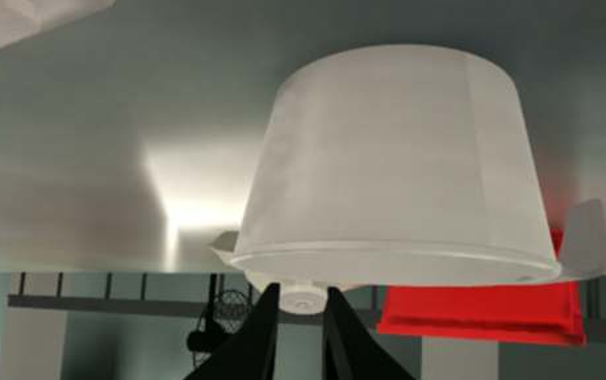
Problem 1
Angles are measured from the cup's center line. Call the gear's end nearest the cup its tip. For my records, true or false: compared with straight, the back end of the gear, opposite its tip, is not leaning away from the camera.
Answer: True

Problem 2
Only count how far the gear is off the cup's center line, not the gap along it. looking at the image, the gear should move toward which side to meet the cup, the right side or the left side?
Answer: the right side
